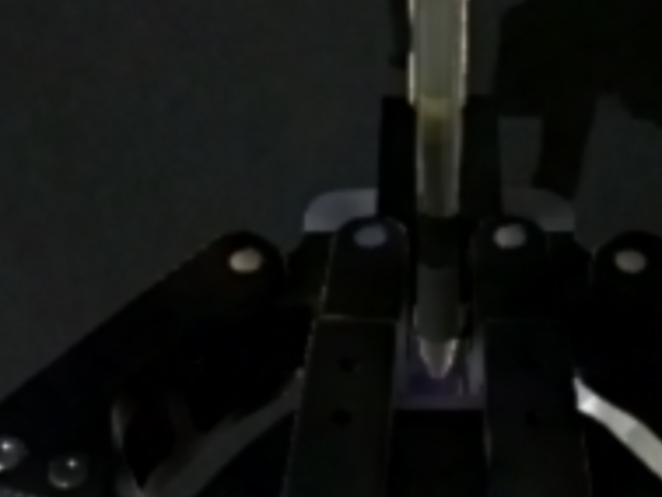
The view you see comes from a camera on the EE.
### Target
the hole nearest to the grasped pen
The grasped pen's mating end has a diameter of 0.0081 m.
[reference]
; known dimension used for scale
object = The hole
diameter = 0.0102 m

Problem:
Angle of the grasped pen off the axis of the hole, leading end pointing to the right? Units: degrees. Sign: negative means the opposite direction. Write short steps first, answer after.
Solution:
Leading end at (437, 373)
50 mm back along its center line: (437, 220)
If it were straight, that would be at (439, 190)
The difference has a component of 2.3 px to the left
At about 4.72 px/mm, that's 2.3 / 4.72 = 0.5 mm
Its back end leans asin(0.5 / 50) = 1° that way, so its leading end points to the right
So: +1
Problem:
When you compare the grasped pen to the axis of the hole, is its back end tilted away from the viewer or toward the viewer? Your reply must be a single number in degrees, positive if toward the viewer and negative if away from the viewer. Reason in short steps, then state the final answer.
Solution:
Leading end at (437, 373)
50 mm back along its center line: (437, 220)
If it were straight, that would be at (439, 190)
The difference has a component of 25.4 px toward the viewer
At about 2.23 px/mm, that's 25.4 / 2.23 = 11.4 mm
Its back end leans asin(11.4 / 50) = 13° that way, so its leading end points away from the viewer
So: +13
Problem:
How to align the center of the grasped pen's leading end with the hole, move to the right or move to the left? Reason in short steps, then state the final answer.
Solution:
Leading end at (437, 373), hole at (423, 384)
Gap along the axis ≈ 1.5 mm
Pushed straight in, it lands at (437, 377)
Its miss has a component of 13.7 px to the right
Scale that way ≈ 4.15 px/mm
Offset = 13.7 / 4.15 = 3.3 mm
So: left
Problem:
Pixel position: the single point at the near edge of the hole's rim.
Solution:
(423, 398)
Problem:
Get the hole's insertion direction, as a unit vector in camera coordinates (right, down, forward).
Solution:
[-0.02, 0.91, 0.42]
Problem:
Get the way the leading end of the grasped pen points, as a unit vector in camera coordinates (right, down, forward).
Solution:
[-0.01, 0.79, 0.62]
